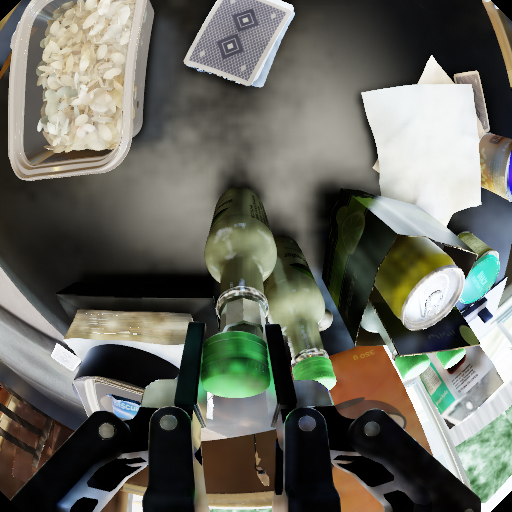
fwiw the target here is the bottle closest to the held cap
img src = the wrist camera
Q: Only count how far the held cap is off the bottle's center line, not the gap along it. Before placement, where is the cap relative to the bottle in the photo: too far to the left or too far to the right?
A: It's too far to the left.

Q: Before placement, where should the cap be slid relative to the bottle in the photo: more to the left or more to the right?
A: It should be slid more to the right.

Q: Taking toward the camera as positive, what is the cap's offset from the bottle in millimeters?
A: 4.7 mm

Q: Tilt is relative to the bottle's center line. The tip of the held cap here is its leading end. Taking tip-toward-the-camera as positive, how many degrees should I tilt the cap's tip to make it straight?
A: -5 degrees

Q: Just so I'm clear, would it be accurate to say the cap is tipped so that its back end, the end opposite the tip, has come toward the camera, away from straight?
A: No

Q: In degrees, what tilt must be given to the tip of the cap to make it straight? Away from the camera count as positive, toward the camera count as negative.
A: +5°
